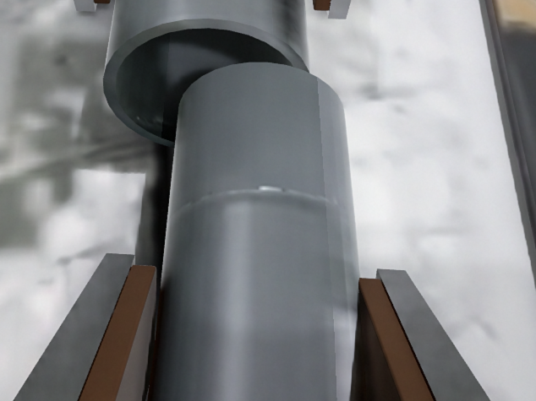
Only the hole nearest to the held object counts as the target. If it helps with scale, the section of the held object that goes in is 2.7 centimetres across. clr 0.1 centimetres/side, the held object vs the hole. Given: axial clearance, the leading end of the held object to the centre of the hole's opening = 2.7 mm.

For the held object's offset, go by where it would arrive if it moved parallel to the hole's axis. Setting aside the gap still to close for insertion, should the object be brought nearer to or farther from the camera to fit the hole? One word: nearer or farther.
nearer
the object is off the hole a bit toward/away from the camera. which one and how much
away, 4 mm
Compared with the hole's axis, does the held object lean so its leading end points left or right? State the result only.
Right
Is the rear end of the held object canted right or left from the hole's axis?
Left
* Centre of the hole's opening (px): [208, 92]
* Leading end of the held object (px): [261, 120]
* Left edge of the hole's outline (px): [115, 92]
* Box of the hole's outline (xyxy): [116, 26, 300, 143]
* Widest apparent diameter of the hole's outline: 184 px
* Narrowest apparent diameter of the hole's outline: 117 px
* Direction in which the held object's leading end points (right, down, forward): [0.05, -0.82, 0.58]
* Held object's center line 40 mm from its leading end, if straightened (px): [267, 373]
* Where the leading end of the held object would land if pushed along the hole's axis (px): [260, 106]
